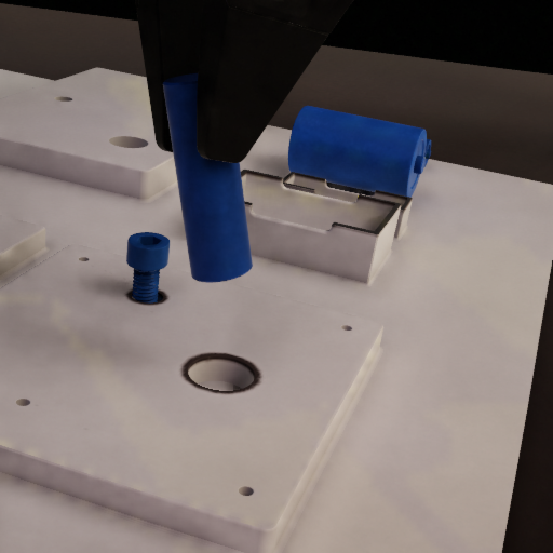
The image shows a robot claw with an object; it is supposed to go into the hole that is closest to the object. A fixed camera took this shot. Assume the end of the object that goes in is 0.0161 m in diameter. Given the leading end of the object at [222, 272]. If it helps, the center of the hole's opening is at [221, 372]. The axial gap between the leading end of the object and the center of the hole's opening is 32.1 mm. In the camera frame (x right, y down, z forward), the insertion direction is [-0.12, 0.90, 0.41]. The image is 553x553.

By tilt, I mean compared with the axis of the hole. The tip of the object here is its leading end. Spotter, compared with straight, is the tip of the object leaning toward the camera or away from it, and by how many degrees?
Toward the camera, 5°

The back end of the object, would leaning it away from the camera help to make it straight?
No

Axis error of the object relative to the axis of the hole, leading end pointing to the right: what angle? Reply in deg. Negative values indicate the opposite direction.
13

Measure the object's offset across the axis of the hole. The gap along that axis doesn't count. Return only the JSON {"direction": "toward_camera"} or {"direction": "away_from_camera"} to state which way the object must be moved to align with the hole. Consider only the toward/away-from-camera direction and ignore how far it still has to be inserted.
{"direction": "away_from_camera"}

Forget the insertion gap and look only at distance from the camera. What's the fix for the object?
Move it away from the camera.

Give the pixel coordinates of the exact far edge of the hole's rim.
[223, 356]

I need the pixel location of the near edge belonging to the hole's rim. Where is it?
[219, 390]

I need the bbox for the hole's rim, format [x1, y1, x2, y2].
[188, 356, 254, 390]

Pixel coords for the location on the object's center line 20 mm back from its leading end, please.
[211, 196]

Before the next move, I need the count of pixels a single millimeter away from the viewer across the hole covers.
1.9

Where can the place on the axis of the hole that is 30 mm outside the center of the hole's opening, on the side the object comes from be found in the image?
[232, 272]

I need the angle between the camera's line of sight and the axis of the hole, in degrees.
60°

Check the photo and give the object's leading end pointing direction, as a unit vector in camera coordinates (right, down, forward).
[0.11, 0.94, 0.33]

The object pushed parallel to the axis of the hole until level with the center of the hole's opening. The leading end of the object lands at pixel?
[211, 381]

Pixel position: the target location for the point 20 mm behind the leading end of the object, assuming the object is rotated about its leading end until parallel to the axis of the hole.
[230, 198]

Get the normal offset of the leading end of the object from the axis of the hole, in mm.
5.9 mm
